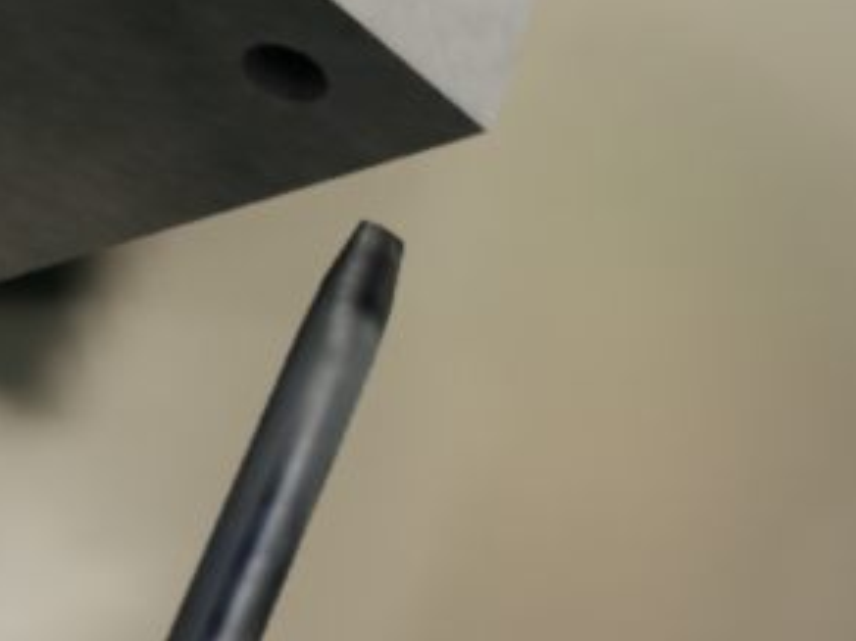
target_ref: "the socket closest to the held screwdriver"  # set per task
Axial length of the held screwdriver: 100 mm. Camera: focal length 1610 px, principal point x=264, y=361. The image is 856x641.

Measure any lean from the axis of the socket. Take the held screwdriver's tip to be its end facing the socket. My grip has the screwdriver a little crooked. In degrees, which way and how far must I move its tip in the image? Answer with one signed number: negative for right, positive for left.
3.8°
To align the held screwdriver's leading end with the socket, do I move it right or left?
left
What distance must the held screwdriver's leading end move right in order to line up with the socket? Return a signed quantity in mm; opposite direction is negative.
-9.7
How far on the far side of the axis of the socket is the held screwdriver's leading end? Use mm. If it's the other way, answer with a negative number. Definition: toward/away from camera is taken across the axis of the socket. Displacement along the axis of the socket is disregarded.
-4.0
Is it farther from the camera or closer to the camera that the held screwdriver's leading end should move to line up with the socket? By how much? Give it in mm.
farther, 4.0 mm
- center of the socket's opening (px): x=285, y=73
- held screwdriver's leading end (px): x=383, y=233
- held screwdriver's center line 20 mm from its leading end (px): x=265, y=509
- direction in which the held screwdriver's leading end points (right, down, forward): [0.38, -0.85, 0.38]
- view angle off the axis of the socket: 58.0°
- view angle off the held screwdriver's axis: 62.0°
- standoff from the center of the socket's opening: 11.2 mm
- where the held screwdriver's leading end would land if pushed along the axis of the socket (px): x=431, y=92
